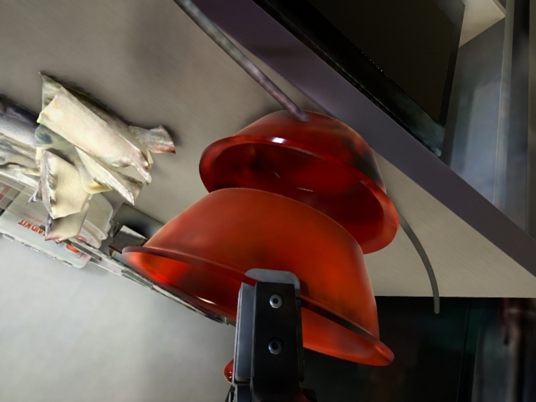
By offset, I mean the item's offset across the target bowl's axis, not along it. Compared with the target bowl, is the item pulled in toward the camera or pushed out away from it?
Pulled in

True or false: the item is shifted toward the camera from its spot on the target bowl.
True
